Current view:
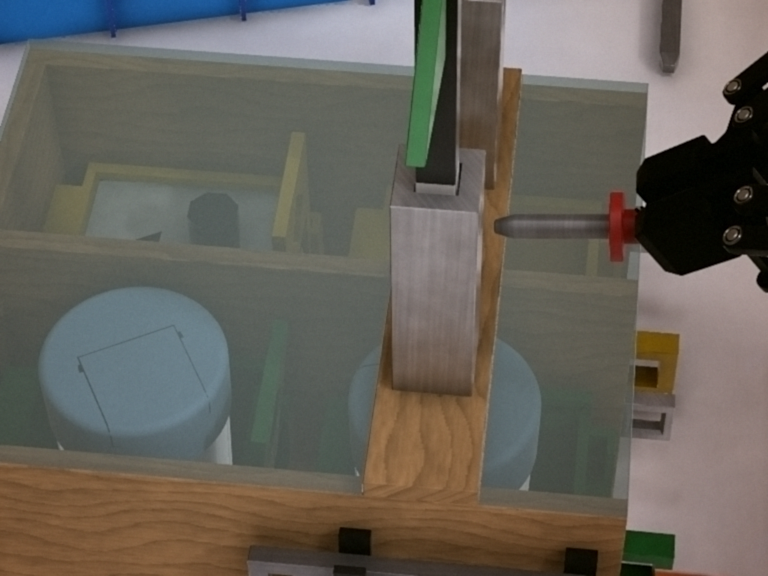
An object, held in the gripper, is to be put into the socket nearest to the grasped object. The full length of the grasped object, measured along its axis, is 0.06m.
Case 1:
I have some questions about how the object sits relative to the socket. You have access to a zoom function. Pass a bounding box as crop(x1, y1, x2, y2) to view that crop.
crop(420, 160, 610, 350)
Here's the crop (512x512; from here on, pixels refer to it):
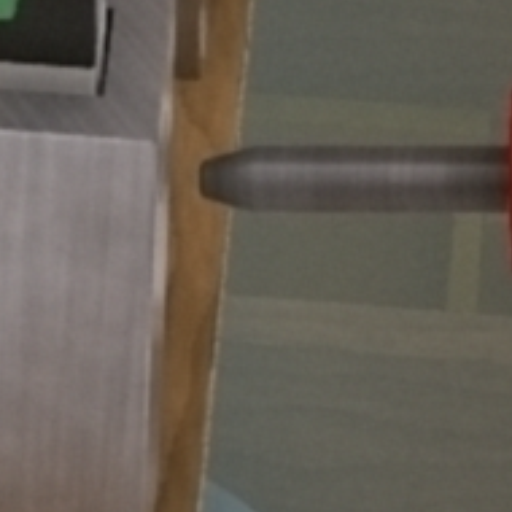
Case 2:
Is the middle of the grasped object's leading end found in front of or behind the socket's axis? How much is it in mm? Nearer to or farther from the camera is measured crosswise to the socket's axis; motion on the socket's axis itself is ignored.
Can't tell exactly from this view: somewhere between 16.0 mm in front and 9.0 mm behind. A closer look or another angle would help.
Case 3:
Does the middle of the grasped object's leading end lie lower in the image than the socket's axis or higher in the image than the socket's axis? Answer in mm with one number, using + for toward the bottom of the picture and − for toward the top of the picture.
2.1
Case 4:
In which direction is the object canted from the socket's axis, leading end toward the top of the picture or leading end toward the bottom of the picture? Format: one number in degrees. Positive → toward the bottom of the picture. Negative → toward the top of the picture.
4
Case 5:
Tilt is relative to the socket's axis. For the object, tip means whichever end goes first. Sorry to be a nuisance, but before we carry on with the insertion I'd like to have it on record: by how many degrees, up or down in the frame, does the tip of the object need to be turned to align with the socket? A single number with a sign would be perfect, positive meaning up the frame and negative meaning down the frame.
+4°
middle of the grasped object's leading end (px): (200, 179)
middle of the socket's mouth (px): (163, 151)
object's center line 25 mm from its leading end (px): (491, 179)
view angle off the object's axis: 83 degrees
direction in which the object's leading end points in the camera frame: [-0.99, 0.00, 0.17]
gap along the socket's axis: 3.3 mm
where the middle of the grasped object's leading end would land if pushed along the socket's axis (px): (162, 176)
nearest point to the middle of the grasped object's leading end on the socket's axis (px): (200, 154)
